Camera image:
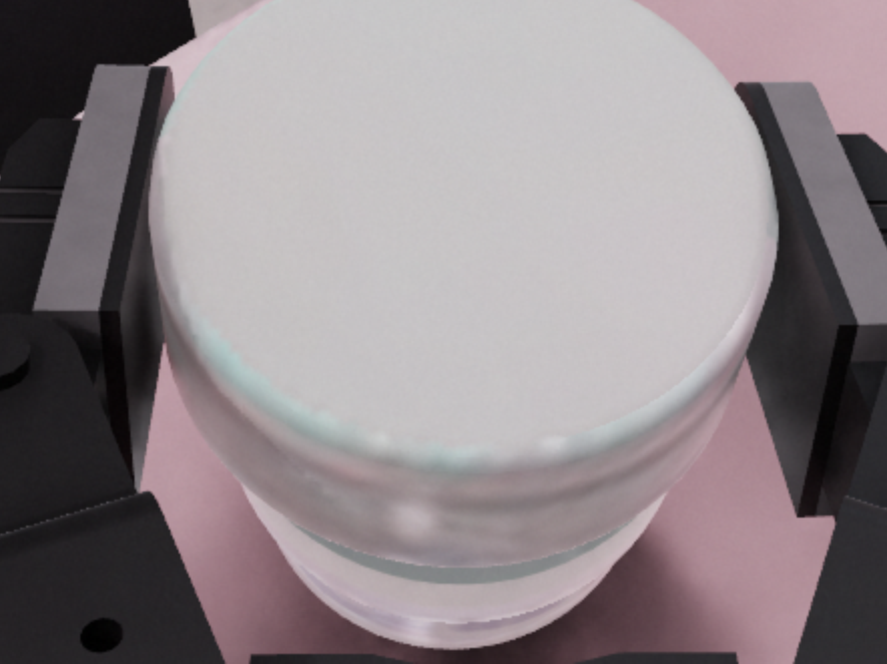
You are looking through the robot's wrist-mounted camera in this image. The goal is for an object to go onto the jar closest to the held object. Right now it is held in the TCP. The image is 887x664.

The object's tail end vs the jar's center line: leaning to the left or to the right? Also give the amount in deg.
1° right

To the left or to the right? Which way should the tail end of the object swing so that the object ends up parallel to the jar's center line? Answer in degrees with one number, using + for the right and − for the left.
-1

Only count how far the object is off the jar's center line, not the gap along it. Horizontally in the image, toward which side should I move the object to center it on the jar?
The right.

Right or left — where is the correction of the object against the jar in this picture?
Right

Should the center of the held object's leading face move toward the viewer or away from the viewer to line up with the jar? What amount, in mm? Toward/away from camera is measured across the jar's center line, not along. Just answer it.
0.2 mm away

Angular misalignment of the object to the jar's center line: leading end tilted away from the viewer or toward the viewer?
toward

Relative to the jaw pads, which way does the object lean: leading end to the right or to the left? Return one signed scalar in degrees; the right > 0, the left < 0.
0

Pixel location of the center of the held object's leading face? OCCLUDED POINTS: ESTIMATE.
(454, 296)

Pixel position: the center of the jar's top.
(460, 328)

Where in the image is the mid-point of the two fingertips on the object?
(456, 165)

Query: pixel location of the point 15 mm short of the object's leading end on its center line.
(464, 206)

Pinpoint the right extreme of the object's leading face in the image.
(740, 320)

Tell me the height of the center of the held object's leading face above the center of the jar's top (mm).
9.0

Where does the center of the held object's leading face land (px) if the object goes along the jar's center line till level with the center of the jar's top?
(452, 330)
